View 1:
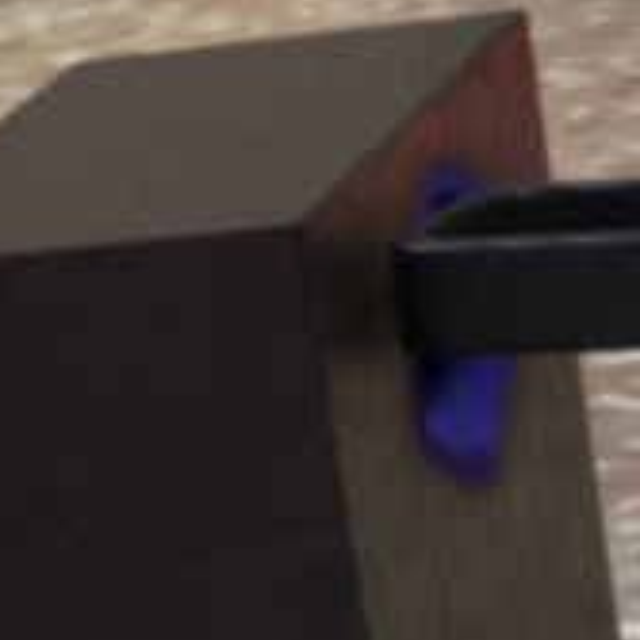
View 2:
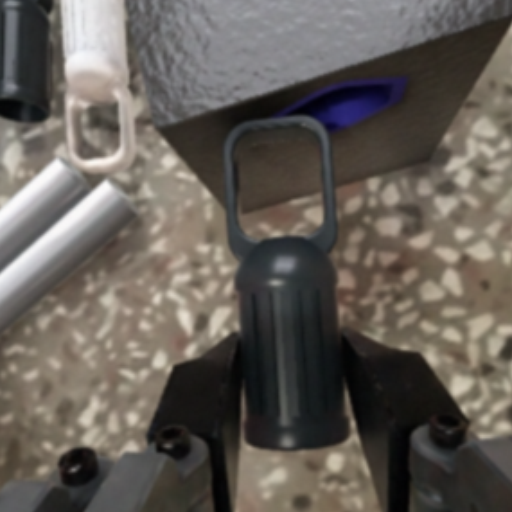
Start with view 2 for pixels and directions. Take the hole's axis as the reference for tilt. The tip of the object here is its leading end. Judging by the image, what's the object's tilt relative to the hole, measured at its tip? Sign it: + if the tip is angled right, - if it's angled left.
10°
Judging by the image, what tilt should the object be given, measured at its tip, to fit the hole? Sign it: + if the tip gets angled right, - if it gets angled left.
-10°
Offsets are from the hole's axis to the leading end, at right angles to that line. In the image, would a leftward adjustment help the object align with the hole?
No
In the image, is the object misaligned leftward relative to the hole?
Yes
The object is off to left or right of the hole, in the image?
Left
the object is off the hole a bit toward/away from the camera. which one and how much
toward, 10 mm
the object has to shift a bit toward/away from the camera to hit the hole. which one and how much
away, 10 mm
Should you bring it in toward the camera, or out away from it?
Out away from it
